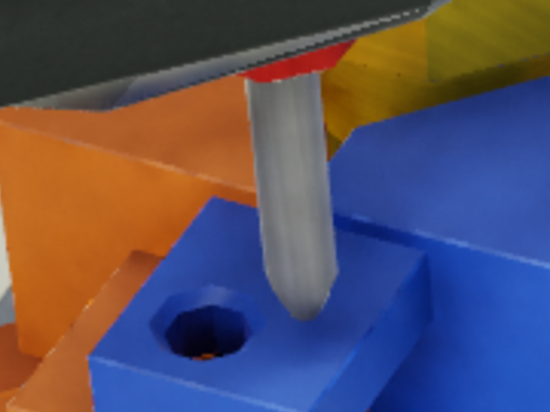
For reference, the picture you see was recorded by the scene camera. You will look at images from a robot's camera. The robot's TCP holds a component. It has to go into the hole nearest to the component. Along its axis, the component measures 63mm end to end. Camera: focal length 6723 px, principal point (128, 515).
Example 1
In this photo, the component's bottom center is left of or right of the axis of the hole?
Right
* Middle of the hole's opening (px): (207, 323)
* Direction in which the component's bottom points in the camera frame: [0.09, 0.71, 0.70]
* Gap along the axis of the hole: 1.1 mm

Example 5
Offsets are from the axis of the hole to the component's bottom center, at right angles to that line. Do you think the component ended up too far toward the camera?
Yes

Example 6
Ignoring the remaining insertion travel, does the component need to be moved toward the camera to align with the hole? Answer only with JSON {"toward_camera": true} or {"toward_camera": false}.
{"toward_camera": false}
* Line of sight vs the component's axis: 47°
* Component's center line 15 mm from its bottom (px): (292, 186)
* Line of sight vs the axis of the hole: 50°

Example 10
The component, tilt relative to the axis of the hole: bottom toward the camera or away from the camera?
Away

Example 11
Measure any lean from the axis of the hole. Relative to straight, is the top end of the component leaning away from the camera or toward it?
It leans 3 degrees toward the camera.
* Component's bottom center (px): (305, 313)
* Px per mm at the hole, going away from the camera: 7.2
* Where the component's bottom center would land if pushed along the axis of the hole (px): (306, 322)
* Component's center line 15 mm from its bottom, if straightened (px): (292, 180)
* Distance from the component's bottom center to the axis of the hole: 8.8 mm
